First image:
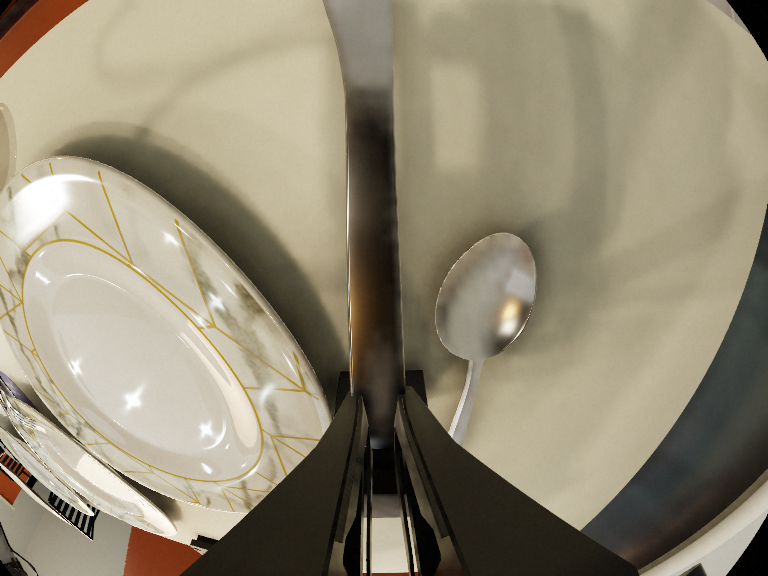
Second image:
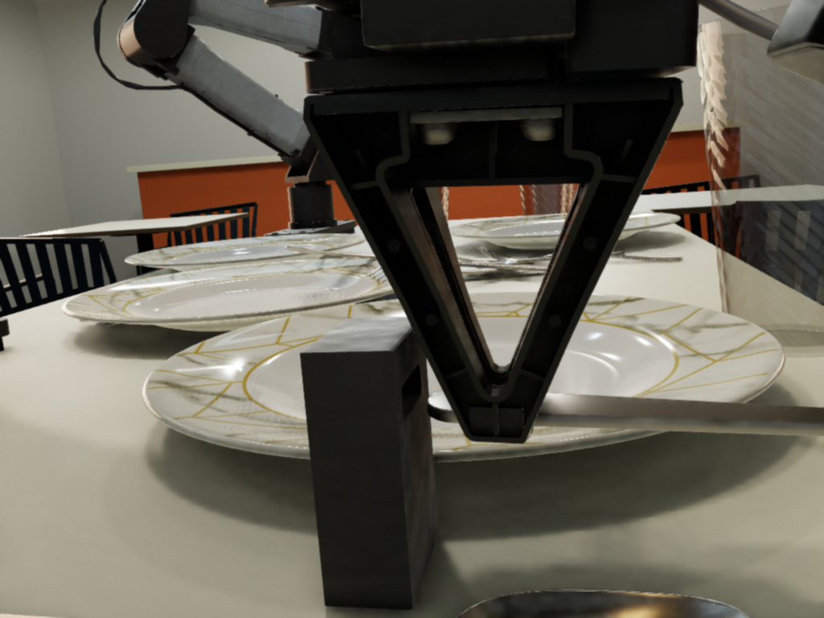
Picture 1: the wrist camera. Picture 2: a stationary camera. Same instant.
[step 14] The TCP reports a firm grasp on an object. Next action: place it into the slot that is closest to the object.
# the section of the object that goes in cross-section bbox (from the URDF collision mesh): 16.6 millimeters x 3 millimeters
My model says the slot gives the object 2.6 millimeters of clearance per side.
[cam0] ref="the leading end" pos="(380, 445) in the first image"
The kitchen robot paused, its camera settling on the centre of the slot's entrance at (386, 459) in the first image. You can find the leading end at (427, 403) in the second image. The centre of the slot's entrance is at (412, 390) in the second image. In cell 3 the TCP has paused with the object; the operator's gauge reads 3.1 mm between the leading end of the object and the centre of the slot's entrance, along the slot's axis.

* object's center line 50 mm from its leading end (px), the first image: (374, 319)
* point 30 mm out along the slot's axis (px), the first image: (384, 402)
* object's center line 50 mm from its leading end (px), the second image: (648, 412)
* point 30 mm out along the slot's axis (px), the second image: (542, 389)
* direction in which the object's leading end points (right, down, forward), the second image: [-0.98, -0.02, 0.19]
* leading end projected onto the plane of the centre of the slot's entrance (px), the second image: (414, 404)
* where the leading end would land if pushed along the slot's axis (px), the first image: (381, 450)
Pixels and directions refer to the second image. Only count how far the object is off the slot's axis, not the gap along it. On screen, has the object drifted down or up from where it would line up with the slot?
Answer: Down
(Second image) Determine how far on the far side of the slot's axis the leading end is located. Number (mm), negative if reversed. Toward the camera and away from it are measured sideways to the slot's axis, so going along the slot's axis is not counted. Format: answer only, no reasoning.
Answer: 2.9
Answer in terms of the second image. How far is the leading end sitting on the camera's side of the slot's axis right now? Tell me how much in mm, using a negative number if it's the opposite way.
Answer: -2.9
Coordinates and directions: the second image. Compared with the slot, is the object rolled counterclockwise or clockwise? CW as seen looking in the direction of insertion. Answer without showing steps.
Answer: counterclockwise
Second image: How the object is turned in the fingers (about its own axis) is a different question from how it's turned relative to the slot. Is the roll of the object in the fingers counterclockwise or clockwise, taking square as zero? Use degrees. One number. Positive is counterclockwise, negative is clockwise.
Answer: -1
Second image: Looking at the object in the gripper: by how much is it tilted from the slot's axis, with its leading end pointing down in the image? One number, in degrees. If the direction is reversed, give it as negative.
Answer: -3
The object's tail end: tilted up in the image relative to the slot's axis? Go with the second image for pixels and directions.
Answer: no
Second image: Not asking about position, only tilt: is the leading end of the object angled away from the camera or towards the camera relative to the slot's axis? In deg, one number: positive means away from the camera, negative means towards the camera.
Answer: -1
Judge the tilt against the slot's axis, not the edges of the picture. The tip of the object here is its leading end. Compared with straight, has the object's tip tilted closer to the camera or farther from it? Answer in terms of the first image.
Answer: Closer to the camera.
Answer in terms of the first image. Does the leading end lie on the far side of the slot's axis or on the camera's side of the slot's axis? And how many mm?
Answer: far side, 3.9 mm
